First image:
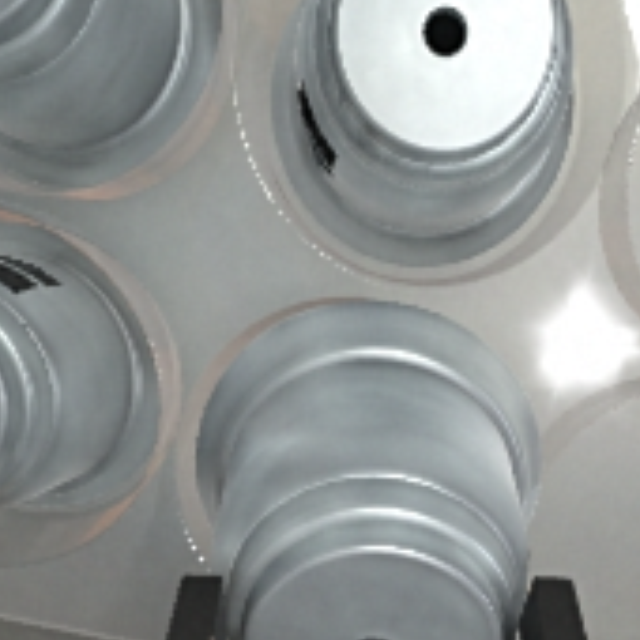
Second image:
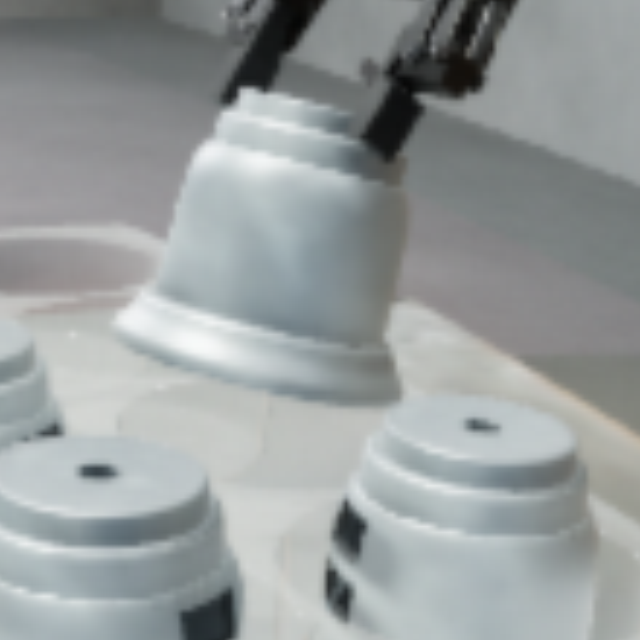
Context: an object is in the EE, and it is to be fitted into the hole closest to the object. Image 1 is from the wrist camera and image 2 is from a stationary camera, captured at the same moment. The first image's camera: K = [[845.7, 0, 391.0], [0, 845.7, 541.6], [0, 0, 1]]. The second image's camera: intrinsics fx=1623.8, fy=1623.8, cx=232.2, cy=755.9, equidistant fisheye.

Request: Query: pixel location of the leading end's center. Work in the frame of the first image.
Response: [370, 471]
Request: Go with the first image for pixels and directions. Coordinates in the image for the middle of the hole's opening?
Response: [347, 476]
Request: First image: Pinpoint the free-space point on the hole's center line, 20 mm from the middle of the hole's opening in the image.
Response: [345, 491]
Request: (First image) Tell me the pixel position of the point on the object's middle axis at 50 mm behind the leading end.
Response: [371, 569]
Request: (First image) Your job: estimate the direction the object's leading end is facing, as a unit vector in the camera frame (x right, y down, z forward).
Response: [-0.03, -0.50, 0.87]
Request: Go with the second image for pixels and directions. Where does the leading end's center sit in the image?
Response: [256, 366]
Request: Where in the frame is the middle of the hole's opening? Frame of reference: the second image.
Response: [279, 427]
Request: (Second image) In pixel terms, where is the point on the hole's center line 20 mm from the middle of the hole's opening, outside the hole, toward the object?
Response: [284, 366]
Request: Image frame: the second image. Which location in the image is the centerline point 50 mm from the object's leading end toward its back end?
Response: [296, 209]
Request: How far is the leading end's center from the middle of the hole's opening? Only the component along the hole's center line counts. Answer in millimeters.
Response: 19 mm
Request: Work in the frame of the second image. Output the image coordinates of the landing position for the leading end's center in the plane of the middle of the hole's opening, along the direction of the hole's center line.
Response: [252, 424]
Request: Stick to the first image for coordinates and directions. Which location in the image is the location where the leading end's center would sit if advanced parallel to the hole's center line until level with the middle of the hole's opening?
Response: [369, 458]
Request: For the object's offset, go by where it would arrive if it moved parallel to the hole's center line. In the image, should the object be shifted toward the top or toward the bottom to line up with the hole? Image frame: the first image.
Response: Toward the bottom
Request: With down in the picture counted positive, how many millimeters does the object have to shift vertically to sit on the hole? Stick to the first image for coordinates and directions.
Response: 5 mm
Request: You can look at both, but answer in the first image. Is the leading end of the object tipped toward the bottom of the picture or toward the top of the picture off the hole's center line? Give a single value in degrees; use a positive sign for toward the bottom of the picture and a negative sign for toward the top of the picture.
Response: -13.1
